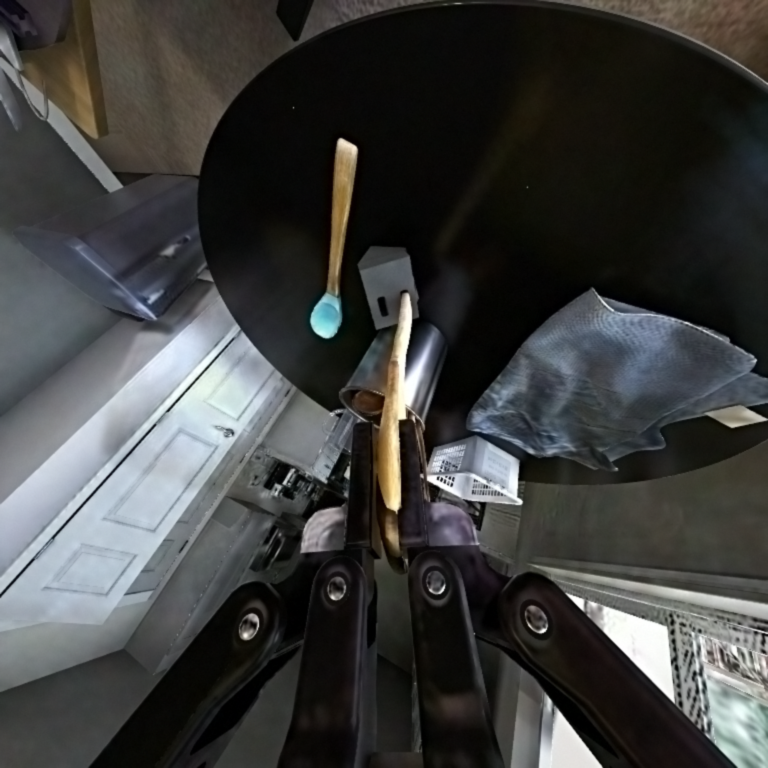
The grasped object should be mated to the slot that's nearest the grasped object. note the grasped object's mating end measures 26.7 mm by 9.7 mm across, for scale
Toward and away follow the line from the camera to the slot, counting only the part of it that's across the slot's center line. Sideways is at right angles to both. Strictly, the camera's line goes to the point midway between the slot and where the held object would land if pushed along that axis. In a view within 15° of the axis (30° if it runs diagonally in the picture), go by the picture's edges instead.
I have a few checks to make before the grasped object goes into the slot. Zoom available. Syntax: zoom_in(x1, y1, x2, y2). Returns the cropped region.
zoom_in(360, 250, 460, 350)
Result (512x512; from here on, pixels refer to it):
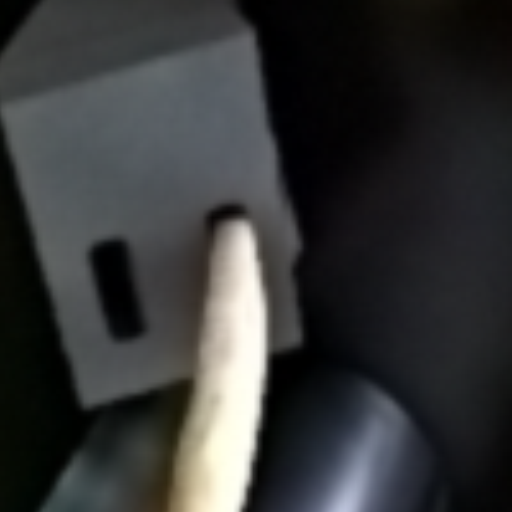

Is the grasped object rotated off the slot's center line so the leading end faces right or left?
right

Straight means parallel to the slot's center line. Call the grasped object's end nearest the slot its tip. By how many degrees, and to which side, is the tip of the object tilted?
8.2° to the right

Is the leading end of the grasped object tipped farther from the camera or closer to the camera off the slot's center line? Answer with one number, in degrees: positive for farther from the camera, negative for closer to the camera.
14.1

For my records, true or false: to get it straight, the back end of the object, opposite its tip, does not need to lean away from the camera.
False
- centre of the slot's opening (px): x=234, y=257
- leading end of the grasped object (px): x=240, y=270
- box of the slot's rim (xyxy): [206, 203, 260, 308]
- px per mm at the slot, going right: 4.0
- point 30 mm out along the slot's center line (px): x=262, y=302
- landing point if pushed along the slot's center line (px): x=232, y=258
